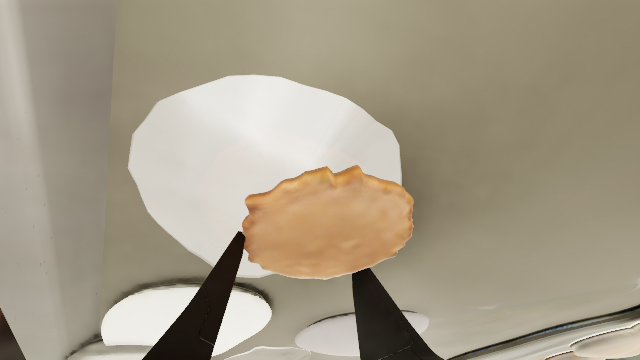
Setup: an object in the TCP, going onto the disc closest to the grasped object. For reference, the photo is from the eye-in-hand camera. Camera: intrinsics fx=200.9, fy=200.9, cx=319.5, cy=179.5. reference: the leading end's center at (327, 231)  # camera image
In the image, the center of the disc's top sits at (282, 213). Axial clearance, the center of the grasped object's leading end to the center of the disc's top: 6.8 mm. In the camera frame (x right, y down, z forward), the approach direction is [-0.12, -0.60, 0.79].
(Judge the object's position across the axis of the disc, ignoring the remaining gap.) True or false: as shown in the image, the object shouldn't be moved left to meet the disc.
False
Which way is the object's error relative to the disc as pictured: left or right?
Right
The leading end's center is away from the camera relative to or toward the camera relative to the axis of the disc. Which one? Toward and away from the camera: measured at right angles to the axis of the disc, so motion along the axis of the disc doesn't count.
away
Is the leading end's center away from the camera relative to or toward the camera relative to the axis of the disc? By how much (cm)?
away, 1.05 cm
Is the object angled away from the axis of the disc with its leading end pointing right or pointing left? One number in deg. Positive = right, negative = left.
2
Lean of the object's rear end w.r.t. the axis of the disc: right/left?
left
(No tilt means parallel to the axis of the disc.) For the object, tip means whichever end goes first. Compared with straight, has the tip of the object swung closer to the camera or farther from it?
closer
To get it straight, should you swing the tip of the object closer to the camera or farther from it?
farther
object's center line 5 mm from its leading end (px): (328, 239)
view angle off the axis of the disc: 46°
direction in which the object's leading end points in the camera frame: [-0.09, -0.66, 0.74]
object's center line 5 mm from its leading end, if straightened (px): (329, 238)
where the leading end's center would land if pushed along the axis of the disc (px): (326, 221)
